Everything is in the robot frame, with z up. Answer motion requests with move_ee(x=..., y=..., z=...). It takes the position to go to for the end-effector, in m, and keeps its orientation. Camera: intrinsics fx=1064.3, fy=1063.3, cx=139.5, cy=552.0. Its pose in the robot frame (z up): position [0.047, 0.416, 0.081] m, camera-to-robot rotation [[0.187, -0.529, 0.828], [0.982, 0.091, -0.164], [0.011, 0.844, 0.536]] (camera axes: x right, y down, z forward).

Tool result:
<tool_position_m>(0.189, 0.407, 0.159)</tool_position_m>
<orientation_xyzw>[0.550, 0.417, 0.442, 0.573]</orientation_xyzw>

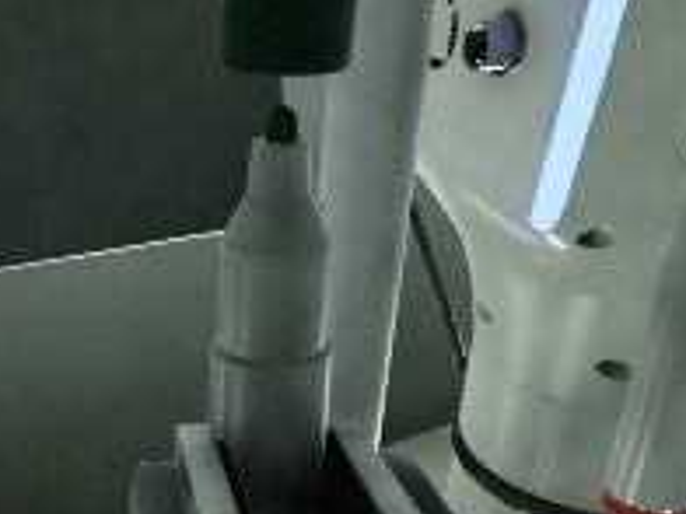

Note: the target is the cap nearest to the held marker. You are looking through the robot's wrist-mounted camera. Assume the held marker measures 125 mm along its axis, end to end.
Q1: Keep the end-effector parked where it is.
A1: move_ee(x=0.189, y=0.407, z=0.159)

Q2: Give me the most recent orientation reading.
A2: [0.550, 0.417, 0.442, 0.573]
